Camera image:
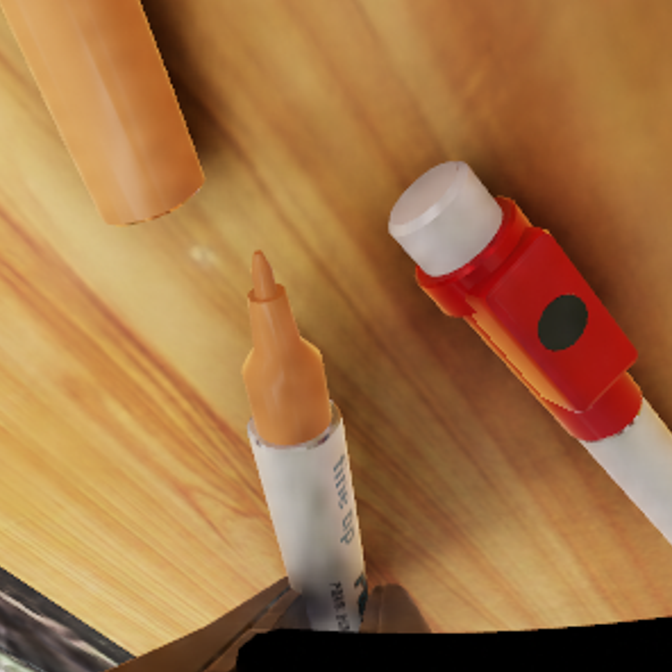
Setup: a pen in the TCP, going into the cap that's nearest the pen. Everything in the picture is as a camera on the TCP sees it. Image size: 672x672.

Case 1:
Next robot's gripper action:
Tilt the pen's back end 6 deg right, pivoting on its leading end. Move the pen 8.8 mm left and 8.2 mm farther from the camera. Then push it straight in.
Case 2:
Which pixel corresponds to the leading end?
(257, 252)
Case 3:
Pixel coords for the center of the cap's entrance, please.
(153, 199)
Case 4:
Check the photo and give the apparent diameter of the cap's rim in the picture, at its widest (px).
96
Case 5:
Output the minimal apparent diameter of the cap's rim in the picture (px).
33
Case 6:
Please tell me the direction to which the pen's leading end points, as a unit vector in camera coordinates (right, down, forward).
[-0.19, -0.74, -0.65]
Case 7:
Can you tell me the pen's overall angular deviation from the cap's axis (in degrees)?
6
